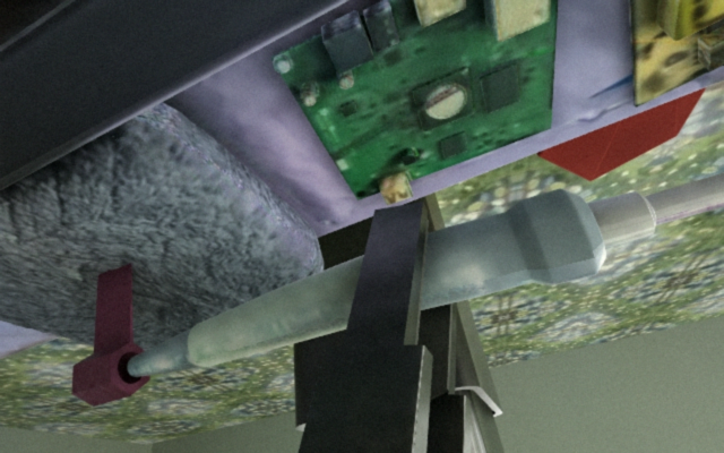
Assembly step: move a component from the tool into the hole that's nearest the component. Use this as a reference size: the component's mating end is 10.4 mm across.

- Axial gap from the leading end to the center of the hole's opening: 2.1 mm
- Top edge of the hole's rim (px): (128, 351)
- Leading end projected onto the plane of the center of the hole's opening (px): (131, 367)
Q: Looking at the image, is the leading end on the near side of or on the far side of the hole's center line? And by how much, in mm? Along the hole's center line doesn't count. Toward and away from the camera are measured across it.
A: 0.1 mm to the far side
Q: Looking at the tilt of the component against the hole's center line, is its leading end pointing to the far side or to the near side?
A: Far side
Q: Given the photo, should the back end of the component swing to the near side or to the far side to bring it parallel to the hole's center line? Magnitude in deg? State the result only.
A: 3.6° to the far side
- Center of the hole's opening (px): (131, 367)
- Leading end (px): (135, 366)
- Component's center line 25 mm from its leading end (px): (184, 351)
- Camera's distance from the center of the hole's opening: 19.3 cm
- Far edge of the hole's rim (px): (143, 363)
